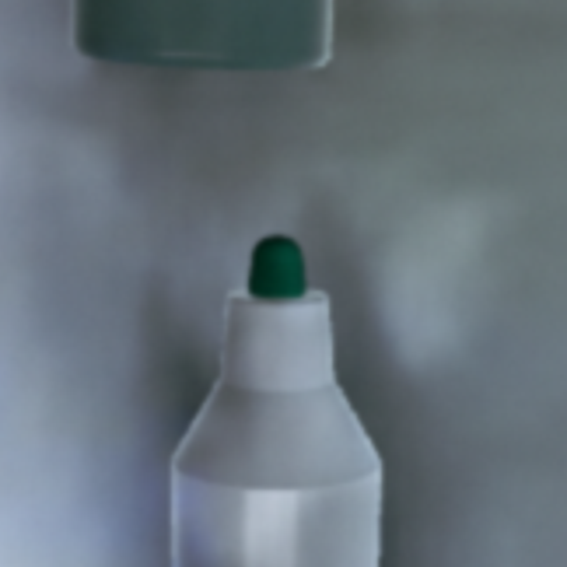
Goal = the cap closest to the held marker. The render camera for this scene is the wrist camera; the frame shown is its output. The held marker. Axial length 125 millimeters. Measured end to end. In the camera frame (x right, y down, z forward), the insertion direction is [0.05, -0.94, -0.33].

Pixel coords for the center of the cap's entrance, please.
[201, 57]
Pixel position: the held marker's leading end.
[277, 236]
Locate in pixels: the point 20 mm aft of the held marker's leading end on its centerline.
[275, 512]
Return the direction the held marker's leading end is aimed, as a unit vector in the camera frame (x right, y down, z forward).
[0.02, -0.96, -0.29]
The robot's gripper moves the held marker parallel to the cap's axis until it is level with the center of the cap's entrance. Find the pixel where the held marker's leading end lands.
[283, 62]
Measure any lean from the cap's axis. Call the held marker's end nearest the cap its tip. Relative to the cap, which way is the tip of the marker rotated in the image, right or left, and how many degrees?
Left, 2 degrees
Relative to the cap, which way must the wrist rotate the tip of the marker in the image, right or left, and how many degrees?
Right, 2 degrees
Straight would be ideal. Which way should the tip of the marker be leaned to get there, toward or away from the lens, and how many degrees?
Toward the lens, 3°
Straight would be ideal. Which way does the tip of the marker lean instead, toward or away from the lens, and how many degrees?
Away from the lens, 3°
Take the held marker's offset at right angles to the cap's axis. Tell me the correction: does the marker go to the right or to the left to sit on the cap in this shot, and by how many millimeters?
To the left, 5 millimeters
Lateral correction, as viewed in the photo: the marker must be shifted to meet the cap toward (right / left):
Left
